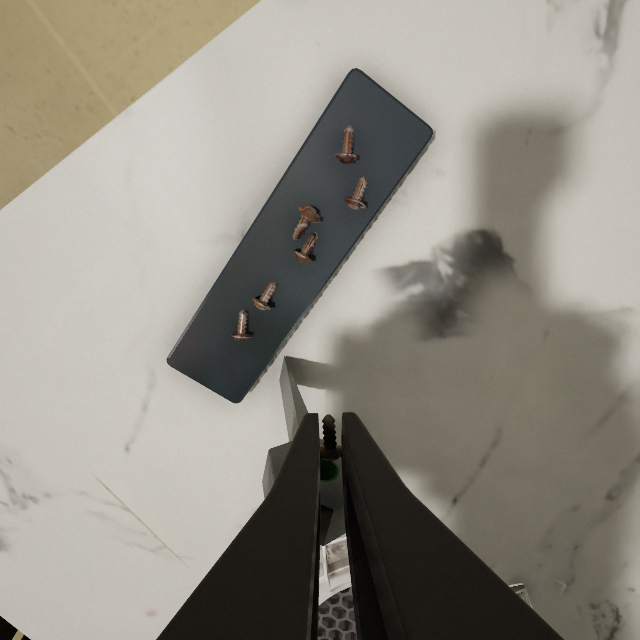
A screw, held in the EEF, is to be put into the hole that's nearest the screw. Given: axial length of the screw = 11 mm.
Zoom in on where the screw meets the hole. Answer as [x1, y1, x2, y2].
[230, 390, 410, 570]
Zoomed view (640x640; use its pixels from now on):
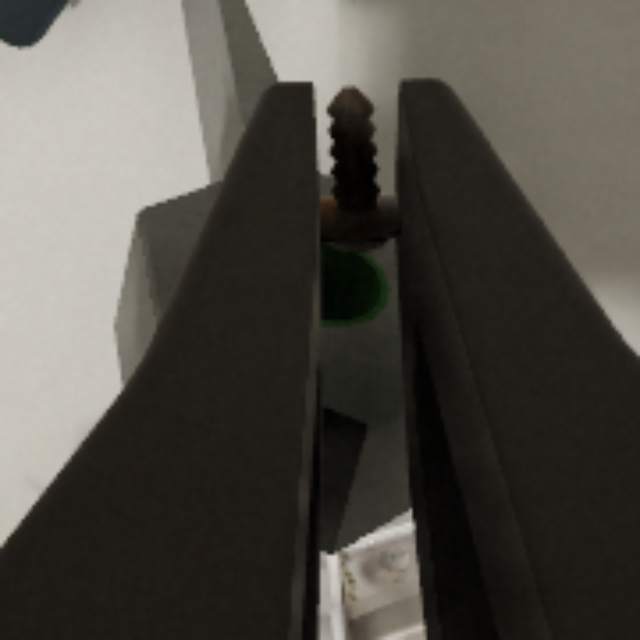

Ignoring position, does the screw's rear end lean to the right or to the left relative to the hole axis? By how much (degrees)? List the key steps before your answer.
Leading end at (357, 240)
10 mm back along its center line: (349, 100)
If it were straight, that would be at (390, 114)
The difference has a component of 43.5 px to the left
At about 15.35 px/mm, that's 43.5 / 15.35 = 2.8 mm
Its rear end leans asin(2.8 / 10) = 16° that way, so its leading end points to the right
=> Left, 16 degrees

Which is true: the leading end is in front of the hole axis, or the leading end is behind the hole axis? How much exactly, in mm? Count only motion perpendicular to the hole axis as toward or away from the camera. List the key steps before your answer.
Leading end at (357, 240), hole at (320, 277)
Gap along the axis ≈ 10.5 mm
Pushed straight in, it lands at (325, 365)
Its miss has a component of 83.6 px toward the viewer
Scale that way ≈ 9.06 px/mm
Offset = 83.6 / 9.06 = 9.2 mm
=> In front, 9.2 mm

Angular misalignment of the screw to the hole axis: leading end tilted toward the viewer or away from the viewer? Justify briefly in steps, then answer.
If it were straight, the screw would be seen about 55° from end-on
It's seen about 63° from end-on
Its rear end leans 63 - 55 = 8° away from the viewer, so its leading end points toward the viewer
=> Toward

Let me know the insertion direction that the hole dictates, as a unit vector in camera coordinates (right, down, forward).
[-0.21, 0.92, 0.34]

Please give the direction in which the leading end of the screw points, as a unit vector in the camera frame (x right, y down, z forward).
[0.06, 0.98, 0.19]

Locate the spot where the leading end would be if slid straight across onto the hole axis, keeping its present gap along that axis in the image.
(350, 159)
